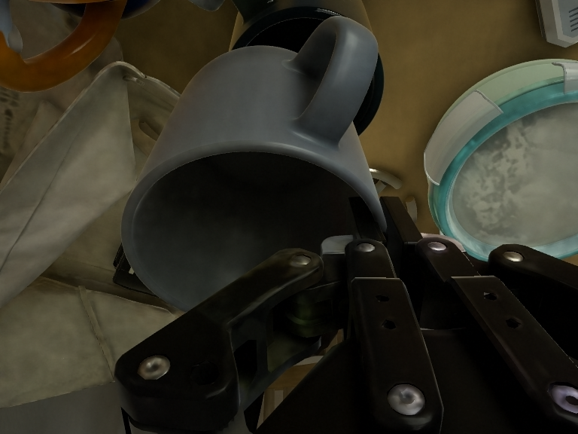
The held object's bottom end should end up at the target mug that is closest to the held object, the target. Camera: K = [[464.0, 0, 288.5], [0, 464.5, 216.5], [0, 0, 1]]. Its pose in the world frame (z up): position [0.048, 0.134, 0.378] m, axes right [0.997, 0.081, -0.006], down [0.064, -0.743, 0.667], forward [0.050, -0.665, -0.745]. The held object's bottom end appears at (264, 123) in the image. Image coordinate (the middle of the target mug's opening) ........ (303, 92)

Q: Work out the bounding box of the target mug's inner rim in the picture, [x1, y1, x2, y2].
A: [232, 18, 376, 152]

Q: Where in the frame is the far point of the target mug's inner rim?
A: (300, 153)

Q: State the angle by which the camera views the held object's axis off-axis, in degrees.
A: 31°

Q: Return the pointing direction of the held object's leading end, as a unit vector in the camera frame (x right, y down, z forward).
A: [-0.01, -0.68, 0.74]

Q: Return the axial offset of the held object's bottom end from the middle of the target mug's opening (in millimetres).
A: 61.3 mm

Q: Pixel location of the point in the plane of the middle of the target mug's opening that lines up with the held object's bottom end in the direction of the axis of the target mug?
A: (269, 67)

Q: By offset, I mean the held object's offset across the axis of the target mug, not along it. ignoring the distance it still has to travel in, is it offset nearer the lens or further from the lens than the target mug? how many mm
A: nearer the lens, 14.8 mm

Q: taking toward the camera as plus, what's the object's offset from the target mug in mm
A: +14.8 mm

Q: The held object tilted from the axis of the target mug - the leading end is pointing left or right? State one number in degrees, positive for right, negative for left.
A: -1

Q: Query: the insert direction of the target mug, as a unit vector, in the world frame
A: [0.00, 0.00, -1.00]

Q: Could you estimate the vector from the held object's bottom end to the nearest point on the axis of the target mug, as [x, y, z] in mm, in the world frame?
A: [20.9, -13.6, 0.0]

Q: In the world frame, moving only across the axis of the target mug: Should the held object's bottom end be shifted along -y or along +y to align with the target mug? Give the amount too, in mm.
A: -y, 13.6 mm

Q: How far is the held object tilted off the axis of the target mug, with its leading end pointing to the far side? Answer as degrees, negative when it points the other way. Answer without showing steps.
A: -1

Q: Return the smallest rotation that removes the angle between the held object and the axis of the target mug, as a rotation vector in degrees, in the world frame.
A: [-1, -1, 0]

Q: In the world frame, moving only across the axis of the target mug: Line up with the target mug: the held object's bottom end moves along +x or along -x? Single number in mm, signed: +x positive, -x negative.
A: 20.9
